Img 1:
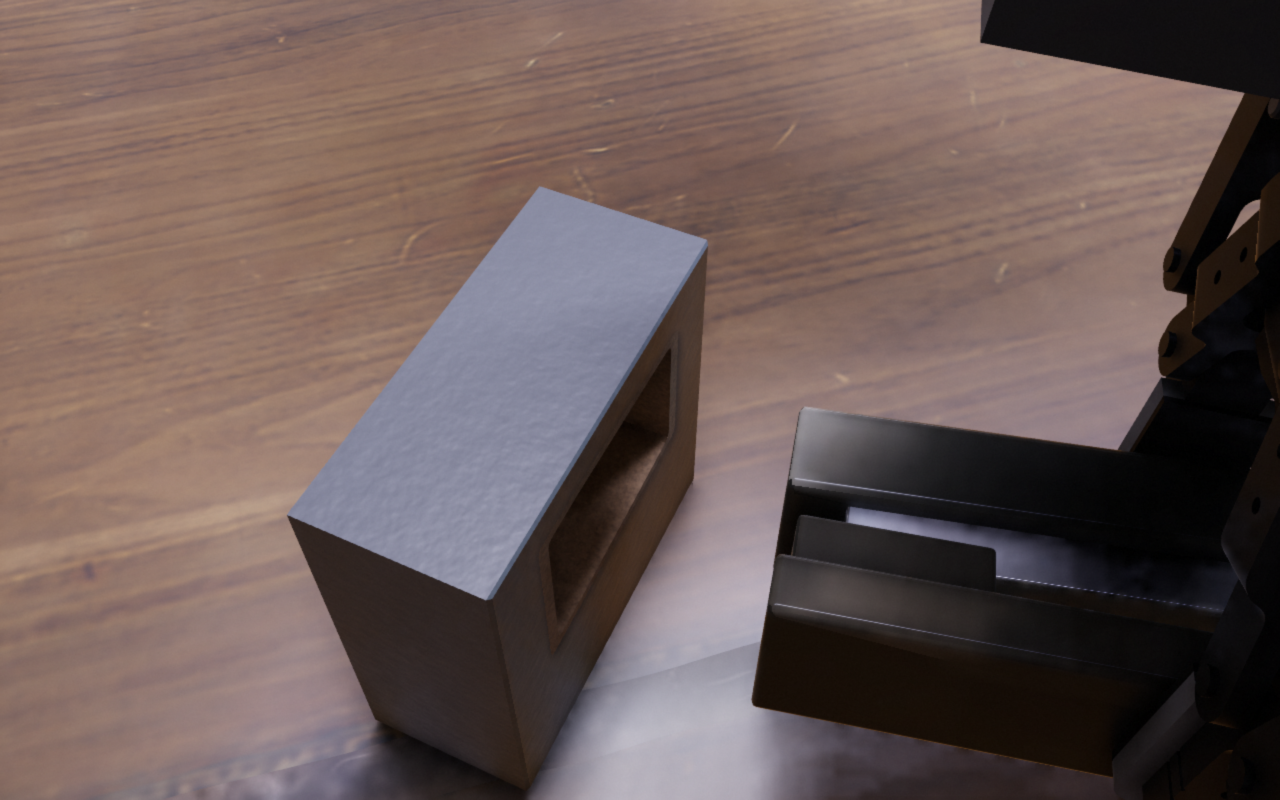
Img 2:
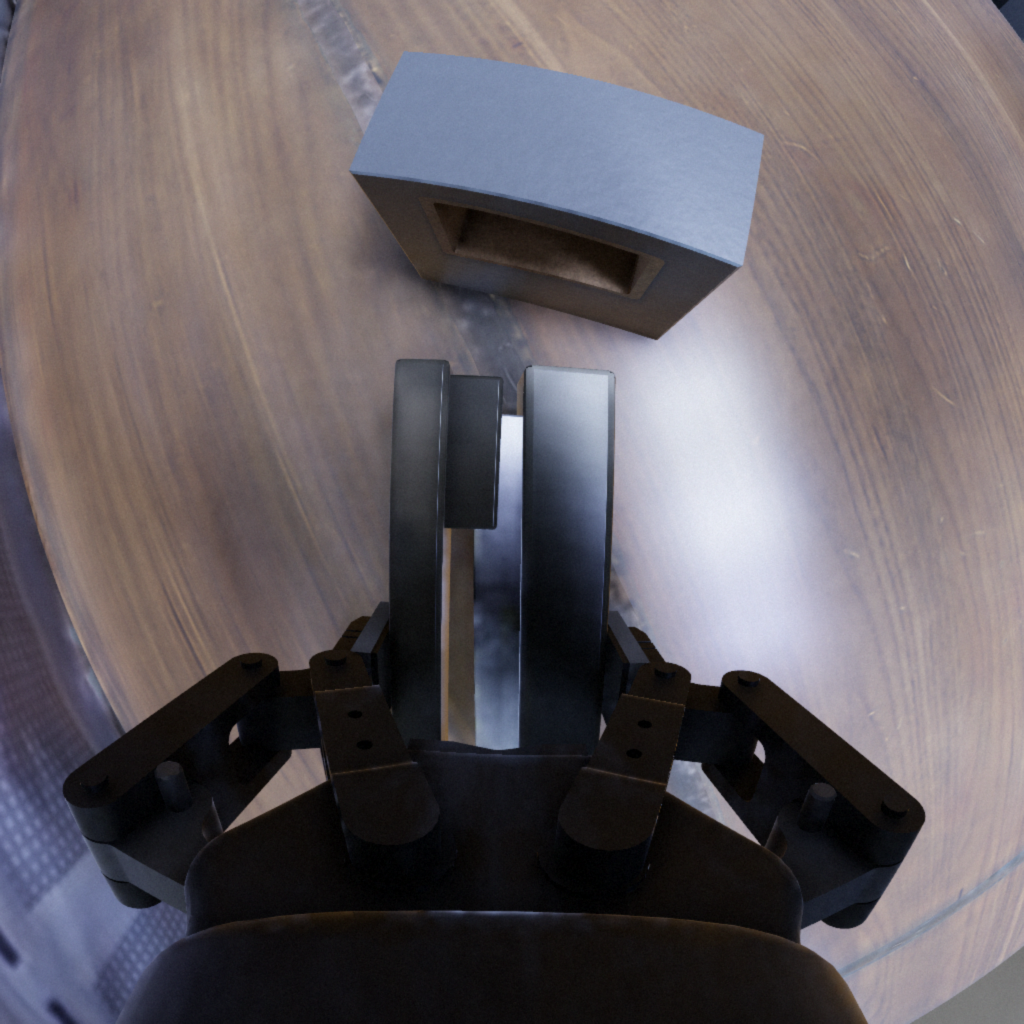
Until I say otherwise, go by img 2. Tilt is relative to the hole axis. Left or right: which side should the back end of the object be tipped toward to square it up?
Left
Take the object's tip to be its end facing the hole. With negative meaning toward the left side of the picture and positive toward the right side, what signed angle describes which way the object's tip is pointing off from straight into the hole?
-13°
